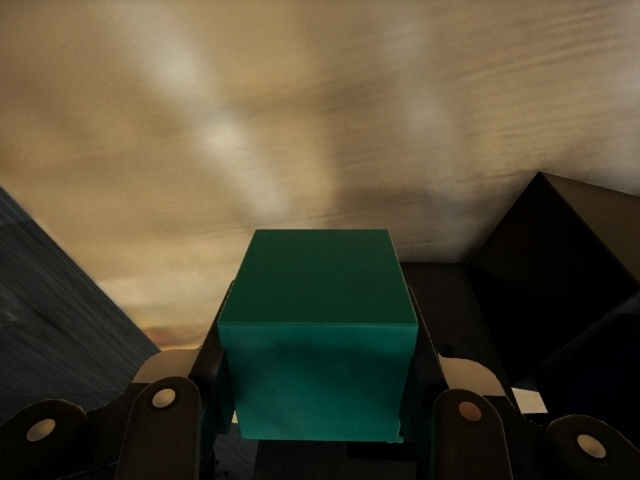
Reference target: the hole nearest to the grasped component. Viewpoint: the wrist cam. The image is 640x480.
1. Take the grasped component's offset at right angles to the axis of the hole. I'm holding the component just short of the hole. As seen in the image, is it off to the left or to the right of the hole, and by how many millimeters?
To the left, 30.4 mm
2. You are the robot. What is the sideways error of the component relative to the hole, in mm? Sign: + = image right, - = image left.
-30.4 mm
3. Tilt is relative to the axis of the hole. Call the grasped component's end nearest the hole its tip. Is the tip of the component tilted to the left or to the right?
The tip is tilted to the right.
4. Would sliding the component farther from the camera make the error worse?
No
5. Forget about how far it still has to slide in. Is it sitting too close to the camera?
Yes
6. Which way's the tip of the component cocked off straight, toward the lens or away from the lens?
Toward
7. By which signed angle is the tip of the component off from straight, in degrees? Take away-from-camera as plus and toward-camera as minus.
-11°
